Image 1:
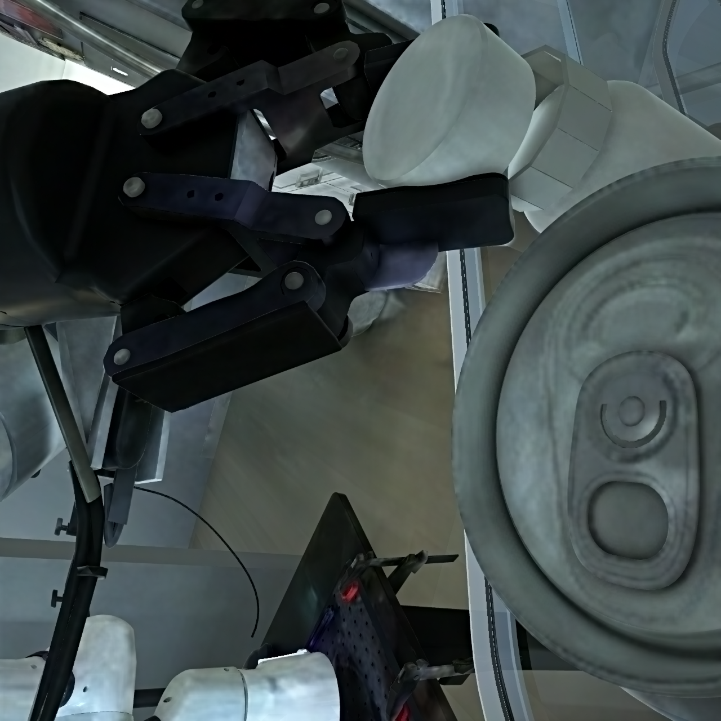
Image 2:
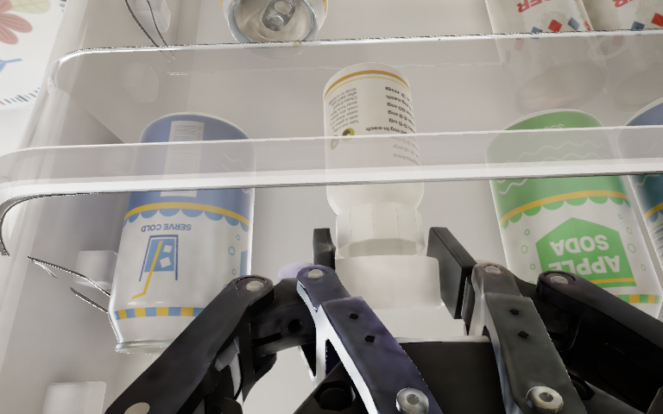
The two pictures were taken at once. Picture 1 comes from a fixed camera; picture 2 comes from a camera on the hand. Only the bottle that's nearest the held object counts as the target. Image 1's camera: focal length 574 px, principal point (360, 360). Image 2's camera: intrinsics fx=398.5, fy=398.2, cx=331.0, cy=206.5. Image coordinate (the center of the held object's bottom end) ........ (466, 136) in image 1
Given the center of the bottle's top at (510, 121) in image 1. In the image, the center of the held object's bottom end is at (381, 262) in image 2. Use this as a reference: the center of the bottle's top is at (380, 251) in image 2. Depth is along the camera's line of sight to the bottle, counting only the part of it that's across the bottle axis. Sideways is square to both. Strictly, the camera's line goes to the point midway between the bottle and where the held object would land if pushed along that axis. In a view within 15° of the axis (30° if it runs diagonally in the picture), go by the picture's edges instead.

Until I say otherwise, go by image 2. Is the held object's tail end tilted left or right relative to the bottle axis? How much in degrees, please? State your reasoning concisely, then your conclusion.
Leading end at (381, 262)
10 mm back along its center line: (383, 287)
If it were straight, that would be at (383, 286)
The difference has a component of 0.8 px left
At about 2.54 px/mm, that's 0.8 / 2.54 = 0.3 mm
Its tail end leans asin(0.3 / 10) = 2° that way, so its leading end points right
=> left, 2 degrees

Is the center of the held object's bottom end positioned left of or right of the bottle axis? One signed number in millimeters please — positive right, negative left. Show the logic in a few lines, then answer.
Leading end at (381, 262), bottle at (380, 251)
Gap along the axis ≈ 7.0 mm
Pushed straight on, it lands at (380, 245)
Its miss has a component of 0.9 px right
Scale that way ≈ 2.38 px/mm
Offset = 0.9 / 2.38 = 0.4 mm
=> +0.4

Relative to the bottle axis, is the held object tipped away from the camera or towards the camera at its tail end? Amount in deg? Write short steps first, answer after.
If it were straight, the held object would be seen about 75° from end-on
It's seen about 84° from end-on
Its tail end leans 84 - 75 = 9° away from the camera, so its leading end points towards the camera
=> away, 9 degrees

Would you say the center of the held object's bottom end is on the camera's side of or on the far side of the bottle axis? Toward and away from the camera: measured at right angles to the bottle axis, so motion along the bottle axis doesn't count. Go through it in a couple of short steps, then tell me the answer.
Image 2: leading end at (381, 262), bottle at (380, 251)
Image 1: leading end at (466, 136), bottle at (510, 121)
Let g be the gap along the axis, d the offset away from image 2's camera, and s the offset to the right in image 2
s ≈ 0.4 mm
In image 2 it looks 4.2 mm out along the axis: 0.96 g + 0.28 d = 4.2
In image 1 it looks 8.3 mm across the axis (down is positive): -0.91 d - 0.42 s = 8.3
Solving: g = 7.1 mm, d = -9.3 mm
=> camera's side
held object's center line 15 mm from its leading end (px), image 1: (425, 107)
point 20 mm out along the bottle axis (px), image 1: (449, 87)
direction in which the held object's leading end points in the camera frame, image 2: [-0.02, -0.97, 0.25]
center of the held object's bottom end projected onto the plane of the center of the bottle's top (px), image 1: (486, 146)

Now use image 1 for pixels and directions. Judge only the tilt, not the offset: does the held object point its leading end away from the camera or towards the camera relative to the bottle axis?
away
